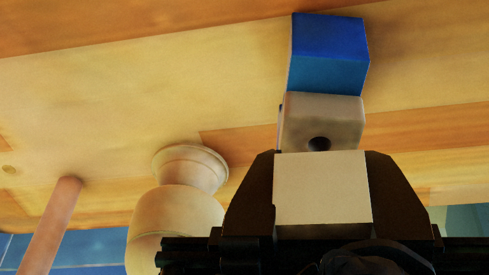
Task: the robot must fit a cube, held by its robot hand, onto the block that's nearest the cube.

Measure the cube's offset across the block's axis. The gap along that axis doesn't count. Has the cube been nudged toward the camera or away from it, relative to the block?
Toward it
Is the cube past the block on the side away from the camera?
No
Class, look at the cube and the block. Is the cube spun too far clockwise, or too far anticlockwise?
anticlockwise
